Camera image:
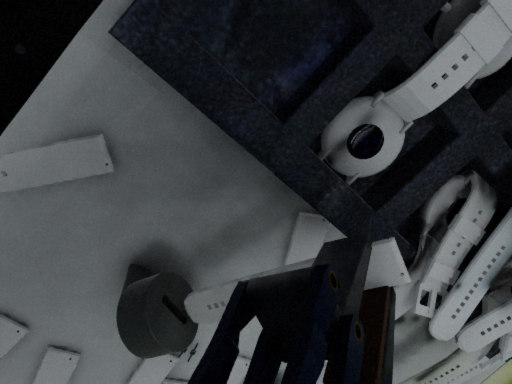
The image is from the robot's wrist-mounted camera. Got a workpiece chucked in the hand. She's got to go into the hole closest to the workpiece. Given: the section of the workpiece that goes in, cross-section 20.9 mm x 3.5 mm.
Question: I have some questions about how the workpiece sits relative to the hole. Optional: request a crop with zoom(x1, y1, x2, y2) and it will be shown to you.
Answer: zoom(140, 250, 250, 360)
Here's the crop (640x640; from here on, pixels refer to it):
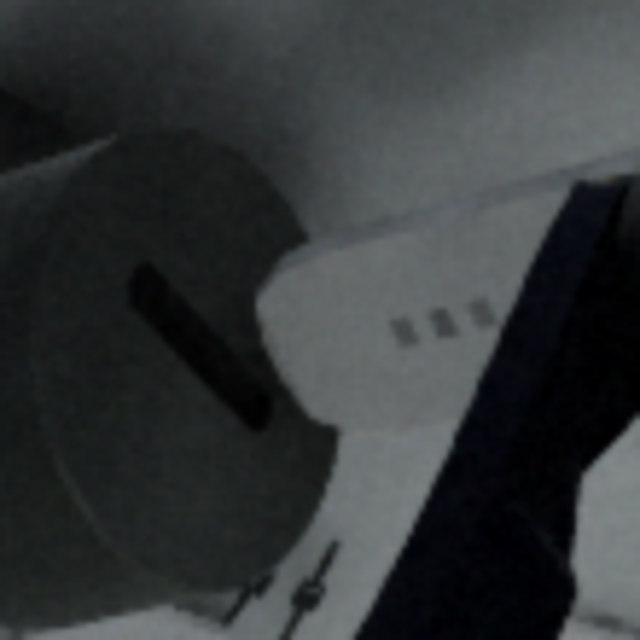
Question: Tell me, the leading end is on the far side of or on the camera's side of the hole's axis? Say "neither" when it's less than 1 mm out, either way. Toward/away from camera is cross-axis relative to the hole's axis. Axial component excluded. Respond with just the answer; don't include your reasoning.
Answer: far side
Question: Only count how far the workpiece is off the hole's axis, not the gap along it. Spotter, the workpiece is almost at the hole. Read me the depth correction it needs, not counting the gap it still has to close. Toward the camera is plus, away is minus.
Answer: +4.8 mm
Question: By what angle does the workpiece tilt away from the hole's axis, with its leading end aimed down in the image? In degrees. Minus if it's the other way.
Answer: -2
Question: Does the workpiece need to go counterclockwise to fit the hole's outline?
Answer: Yes
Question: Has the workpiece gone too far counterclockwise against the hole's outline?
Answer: No
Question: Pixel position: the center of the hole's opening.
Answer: (202, 349)
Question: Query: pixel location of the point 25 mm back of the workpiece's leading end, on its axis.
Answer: (484, 306)
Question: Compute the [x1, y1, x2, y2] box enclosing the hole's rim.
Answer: [122, 253, 277, 443]
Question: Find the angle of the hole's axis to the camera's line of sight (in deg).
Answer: 50 degrees
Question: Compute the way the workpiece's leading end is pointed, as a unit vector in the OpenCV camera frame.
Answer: [-0.85, 0.32, 0.42]
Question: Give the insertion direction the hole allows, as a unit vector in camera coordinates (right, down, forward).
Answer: [-0.85, 0.34, 0.40]
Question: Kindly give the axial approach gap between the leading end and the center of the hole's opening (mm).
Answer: 4.6 mm
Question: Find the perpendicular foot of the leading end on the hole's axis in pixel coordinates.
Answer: (238, 339)
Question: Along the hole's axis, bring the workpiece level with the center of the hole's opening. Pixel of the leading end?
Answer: (239, 366)
